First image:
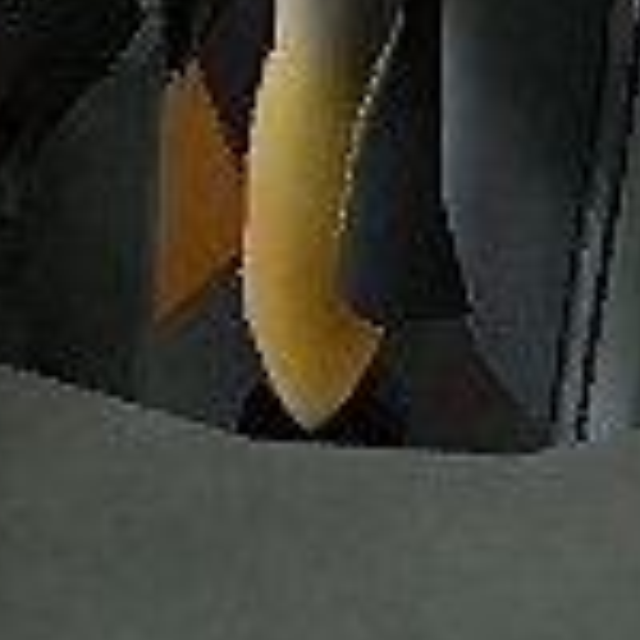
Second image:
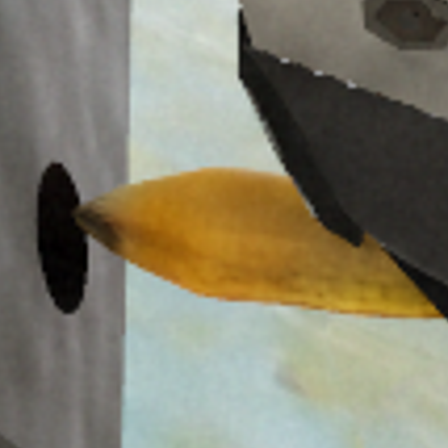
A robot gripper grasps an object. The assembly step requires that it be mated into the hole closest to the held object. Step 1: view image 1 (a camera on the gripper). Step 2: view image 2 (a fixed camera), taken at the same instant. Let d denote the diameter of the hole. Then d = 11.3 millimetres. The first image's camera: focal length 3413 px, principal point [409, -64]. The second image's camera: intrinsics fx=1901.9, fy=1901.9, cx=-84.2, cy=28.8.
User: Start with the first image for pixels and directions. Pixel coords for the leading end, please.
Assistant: [310, 430]
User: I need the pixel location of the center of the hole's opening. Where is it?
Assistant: [323, 419]
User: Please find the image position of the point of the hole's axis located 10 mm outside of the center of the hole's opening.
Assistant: [301, 318]
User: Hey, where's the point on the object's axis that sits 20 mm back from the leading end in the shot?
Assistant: [323, 185]
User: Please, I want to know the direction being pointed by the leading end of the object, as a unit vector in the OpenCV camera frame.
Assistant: [-0.06, 0.83, 0.55]
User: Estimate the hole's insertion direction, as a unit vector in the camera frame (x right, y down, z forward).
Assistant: [0.13, 0.73, 0.67]
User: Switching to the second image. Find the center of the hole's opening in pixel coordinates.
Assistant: [62, 237]
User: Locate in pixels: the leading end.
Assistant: [71, 213]
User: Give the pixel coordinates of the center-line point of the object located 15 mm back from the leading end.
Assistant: [262, 239]
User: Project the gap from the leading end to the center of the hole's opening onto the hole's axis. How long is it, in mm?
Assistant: 1 mm
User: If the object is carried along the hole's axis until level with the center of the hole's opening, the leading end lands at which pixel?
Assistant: [61, 214]
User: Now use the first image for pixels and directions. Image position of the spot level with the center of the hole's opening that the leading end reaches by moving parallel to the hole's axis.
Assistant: [312, 438]
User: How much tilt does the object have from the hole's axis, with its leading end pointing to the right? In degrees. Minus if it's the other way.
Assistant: -12
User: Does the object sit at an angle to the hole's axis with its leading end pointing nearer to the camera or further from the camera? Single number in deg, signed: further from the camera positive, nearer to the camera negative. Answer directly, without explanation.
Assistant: -7
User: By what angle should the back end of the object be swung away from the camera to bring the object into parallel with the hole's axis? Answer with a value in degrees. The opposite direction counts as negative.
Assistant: -7
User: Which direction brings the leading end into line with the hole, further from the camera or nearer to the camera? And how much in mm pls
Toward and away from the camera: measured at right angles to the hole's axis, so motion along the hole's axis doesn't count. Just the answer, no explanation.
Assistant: 1 mm further
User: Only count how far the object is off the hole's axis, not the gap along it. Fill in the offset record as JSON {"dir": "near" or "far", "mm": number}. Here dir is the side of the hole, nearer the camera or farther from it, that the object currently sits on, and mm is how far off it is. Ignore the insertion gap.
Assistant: {"dir": "near", "mm": 1}
